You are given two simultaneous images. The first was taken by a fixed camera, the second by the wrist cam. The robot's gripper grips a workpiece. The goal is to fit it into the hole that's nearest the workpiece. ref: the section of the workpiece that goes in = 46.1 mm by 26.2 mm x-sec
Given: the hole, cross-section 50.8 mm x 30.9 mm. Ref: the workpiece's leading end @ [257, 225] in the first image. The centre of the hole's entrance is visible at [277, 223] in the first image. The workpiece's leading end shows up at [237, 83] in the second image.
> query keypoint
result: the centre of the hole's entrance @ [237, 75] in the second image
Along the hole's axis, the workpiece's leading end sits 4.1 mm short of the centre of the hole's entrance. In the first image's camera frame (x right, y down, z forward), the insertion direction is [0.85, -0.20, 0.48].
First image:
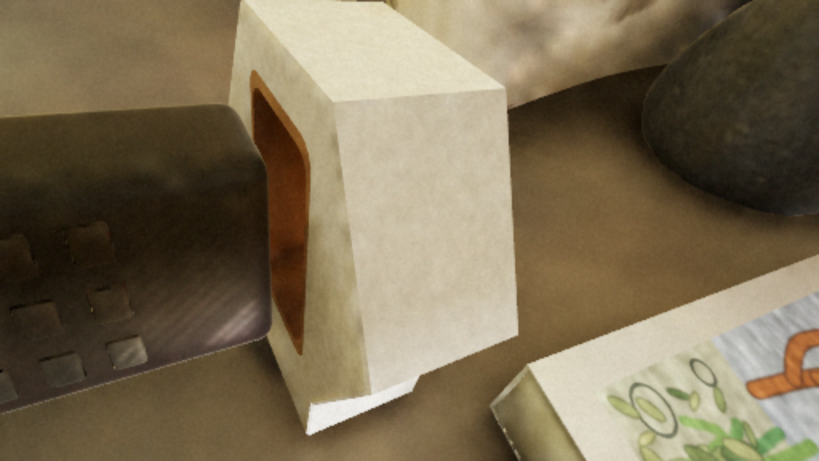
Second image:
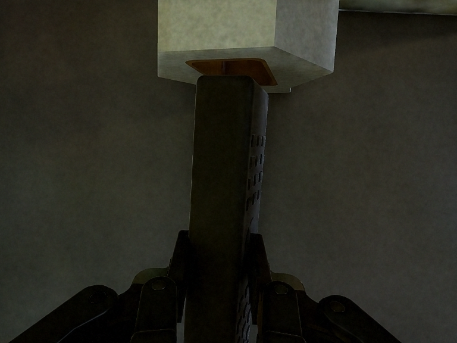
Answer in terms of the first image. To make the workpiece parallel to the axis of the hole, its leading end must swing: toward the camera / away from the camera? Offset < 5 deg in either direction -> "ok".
ok
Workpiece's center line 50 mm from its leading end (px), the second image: [230, 182]
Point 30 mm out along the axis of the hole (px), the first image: [116, 255]
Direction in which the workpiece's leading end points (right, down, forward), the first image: [0.87, -0.19, 0.46]
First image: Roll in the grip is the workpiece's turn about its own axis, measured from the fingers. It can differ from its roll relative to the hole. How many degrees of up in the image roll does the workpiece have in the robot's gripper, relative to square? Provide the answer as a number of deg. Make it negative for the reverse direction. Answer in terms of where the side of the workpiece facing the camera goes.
19
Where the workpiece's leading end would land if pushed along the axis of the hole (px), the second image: [237, 75]
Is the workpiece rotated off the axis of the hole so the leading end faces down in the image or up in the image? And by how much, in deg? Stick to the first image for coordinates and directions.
Down, 1 deg
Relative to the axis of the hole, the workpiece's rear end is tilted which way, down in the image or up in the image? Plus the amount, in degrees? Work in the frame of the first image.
Up, 1 deg
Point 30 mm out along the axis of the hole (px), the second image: [235, 136]
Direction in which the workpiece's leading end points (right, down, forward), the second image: [0.07, -0.99, -0.13]
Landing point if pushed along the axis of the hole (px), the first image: [277, 221]
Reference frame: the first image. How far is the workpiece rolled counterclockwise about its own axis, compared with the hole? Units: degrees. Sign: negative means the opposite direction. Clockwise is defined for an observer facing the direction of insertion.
1
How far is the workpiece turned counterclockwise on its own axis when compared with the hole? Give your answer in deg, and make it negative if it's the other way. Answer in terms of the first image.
1
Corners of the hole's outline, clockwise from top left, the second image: [187, 62], [260, 59], [275, 84], [222, 85]
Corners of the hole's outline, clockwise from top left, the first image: [252, 78], [307, 159], [299, 350], [259, 261]
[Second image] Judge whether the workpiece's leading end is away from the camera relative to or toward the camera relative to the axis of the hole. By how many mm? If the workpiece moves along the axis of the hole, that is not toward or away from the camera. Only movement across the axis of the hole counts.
Toward, 0.3 mm
